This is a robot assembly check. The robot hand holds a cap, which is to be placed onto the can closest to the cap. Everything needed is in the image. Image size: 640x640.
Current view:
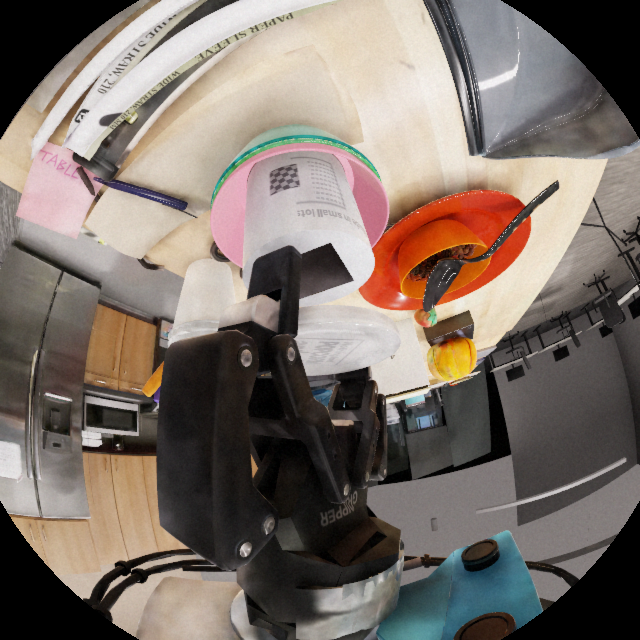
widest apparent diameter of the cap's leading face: 158 px
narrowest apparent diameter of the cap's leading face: 59 px
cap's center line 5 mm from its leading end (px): (320, 352)
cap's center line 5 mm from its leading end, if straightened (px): (321, 352)

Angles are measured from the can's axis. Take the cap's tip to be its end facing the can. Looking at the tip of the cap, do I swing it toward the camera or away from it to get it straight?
Toward

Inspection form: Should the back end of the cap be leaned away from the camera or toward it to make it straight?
The back end should be leaned 2.0° away from the camera.

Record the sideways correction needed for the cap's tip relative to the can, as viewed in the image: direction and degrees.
Left, 4.9°

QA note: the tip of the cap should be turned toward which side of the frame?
Left
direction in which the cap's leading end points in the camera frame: [-0.07, -0.90, 0.43]
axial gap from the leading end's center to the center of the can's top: 38.5 mm
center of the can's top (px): (309, 276)
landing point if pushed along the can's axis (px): (308, 278)
